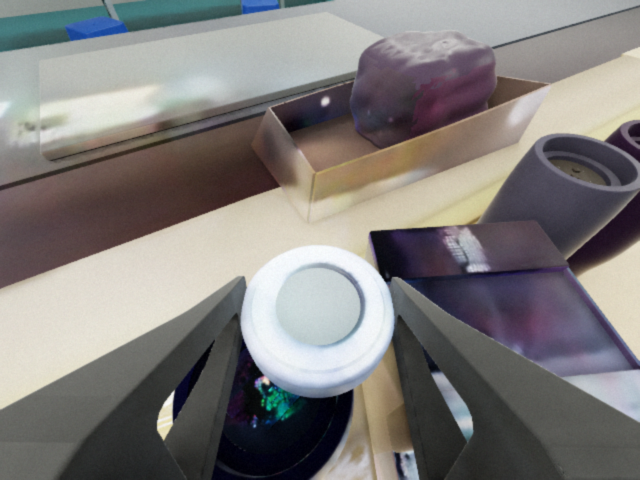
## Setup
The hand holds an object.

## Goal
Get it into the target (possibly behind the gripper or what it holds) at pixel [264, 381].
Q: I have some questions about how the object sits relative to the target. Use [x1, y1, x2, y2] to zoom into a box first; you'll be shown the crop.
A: [140, 130, 490, 480]
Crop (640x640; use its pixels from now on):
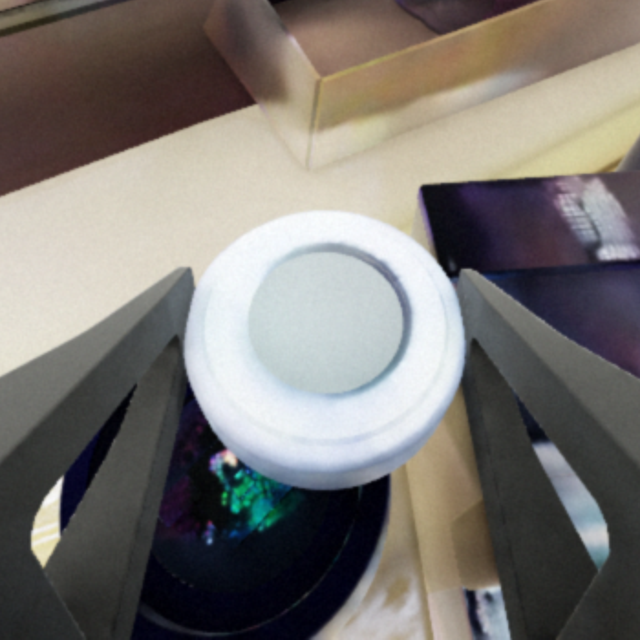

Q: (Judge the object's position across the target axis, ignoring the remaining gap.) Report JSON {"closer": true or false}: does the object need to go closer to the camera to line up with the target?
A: {"closer": true}

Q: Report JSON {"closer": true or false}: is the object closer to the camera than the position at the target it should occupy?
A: {"closer": false}

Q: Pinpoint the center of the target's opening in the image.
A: [227, 459]

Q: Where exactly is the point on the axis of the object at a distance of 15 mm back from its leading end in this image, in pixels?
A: [325, 314]

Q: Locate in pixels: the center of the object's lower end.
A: [324, 345]

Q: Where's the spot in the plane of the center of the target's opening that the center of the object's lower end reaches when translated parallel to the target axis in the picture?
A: [324, 368]

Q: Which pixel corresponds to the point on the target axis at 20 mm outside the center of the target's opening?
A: [212, 436]

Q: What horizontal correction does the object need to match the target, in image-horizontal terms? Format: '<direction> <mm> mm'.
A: left 27.3 mm

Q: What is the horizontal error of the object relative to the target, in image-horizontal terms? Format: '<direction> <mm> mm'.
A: right 27.3 mm

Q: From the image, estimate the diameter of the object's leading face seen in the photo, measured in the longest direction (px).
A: 260 px

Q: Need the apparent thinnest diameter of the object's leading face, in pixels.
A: 247 px
